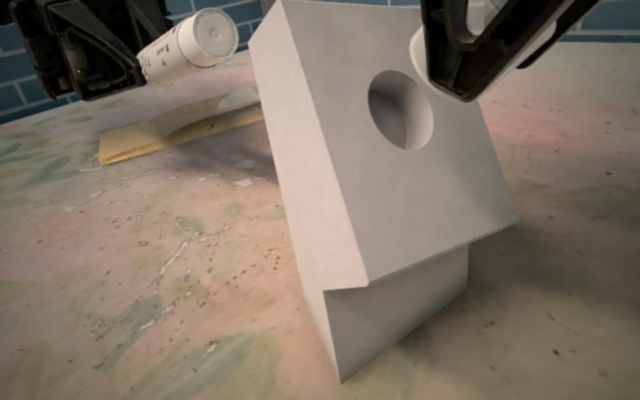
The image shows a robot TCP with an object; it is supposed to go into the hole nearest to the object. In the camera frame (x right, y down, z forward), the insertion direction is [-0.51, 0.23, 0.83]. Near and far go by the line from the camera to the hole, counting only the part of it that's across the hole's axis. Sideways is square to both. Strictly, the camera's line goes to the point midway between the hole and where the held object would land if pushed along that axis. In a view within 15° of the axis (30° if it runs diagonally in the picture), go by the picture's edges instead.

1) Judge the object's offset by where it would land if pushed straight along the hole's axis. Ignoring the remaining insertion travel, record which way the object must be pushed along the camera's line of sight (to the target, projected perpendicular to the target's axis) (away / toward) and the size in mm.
Away, 2.6 mm
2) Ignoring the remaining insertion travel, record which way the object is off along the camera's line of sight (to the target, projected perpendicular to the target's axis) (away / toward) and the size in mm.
Toward, 2.6 mm
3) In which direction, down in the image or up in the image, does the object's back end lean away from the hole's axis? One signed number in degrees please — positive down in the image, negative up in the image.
-12
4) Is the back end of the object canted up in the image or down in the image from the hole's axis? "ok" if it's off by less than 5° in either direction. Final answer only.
Up
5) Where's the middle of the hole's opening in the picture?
(402, 109)
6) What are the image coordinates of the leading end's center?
(447, 66)
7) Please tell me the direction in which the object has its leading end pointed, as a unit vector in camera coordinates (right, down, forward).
[-0.39, 0.39, 0.83]
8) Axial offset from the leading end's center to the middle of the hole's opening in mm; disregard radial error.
24.3 mm
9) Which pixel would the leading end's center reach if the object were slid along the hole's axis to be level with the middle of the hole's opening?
(391, 102)
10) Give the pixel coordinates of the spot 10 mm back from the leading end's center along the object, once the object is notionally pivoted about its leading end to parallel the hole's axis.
(476, 47)
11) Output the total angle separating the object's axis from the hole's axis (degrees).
12
